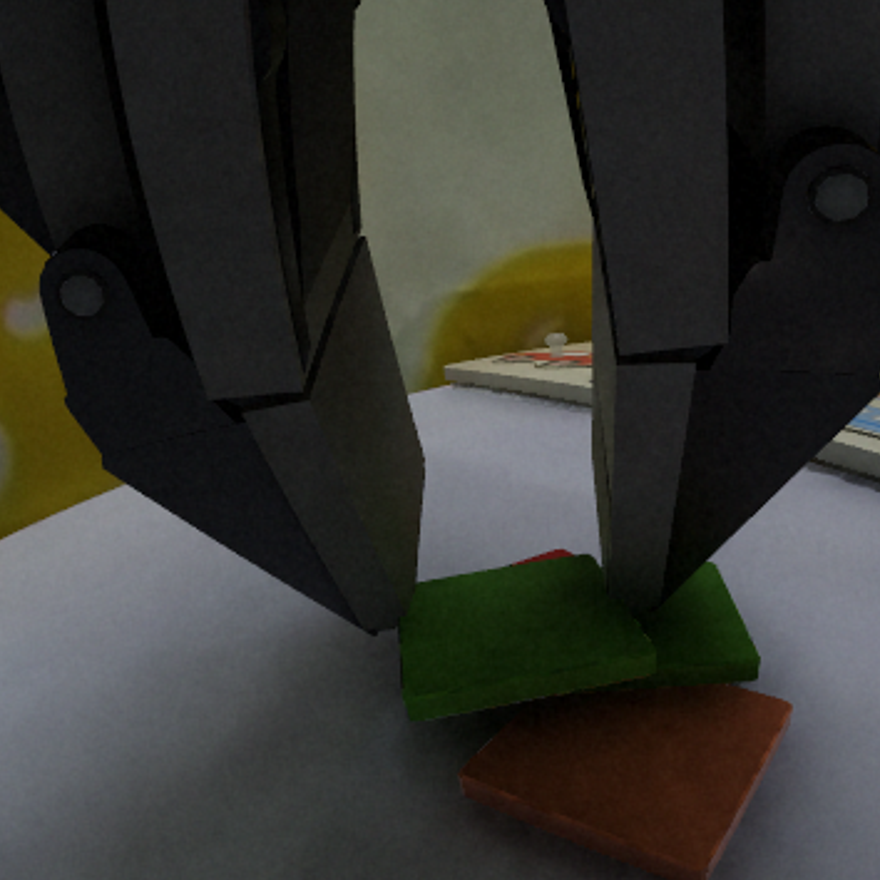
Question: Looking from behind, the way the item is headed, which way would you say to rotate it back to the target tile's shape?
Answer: Clockwise.

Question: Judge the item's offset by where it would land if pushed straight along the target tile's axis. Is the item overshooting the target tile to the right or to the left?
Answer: left

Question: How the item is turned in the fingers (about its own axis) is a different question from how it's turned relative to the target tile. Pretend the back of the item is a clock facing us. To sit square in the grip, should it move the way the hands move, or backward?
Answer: It should move the way the hands move, 12°.

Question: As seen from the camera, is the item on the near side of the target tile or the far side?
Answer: near

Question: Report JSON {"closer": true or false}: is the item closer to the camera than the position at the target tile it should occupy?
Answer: {"closer": true}

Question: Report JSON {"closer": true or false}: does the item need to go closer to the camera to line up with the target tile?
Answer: {"closer": false}
